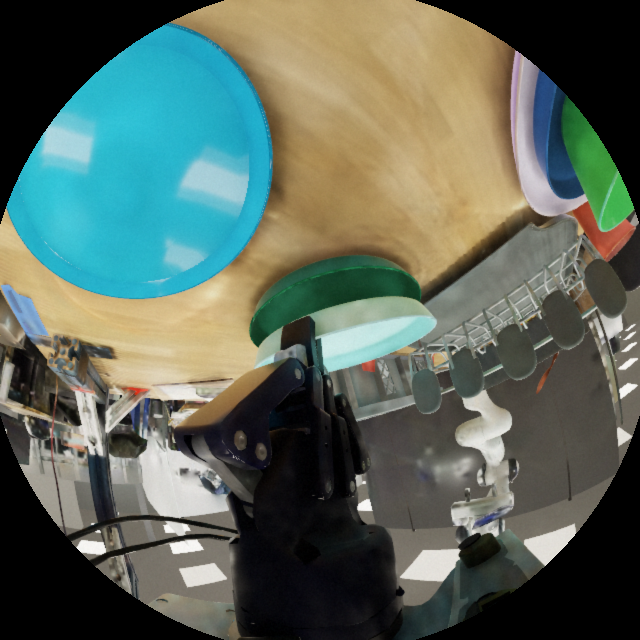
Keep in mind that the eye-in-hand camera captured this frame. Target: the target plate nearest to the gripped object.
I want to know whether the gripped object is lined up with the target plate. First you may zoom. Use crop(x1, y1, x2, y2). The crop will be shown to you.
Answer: crop(210, 170, 540, 500)
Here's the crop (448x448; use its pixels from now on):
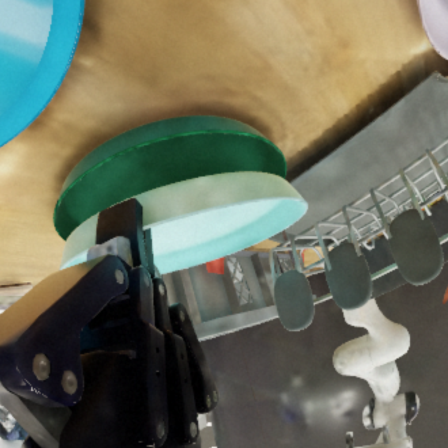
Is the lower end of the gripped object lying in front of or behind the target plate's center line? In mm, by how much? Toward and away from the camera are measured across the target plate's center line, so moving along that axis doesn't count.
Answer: Hard to tell from this view: probably between 4.0 mm in front and 7.0 mm behind. I'd look again from closer, or from another side.
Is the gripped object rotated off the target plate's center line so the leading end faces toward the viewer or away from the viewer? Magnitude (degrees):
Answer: Toward, 7°
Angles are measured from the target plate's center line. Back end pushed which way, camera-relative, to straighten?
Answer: Toward the camera.
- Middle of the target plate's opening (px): (174, 210)
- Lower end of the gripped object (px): (179, 224)
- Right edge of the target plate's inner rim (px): (282, 179)
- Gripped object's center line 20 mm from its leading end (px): (186, 249)
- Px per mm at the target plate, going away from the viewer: 0.5
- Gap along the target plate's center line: 12.3 mm
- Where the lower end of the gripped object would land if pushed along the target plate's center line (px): (175, 210)
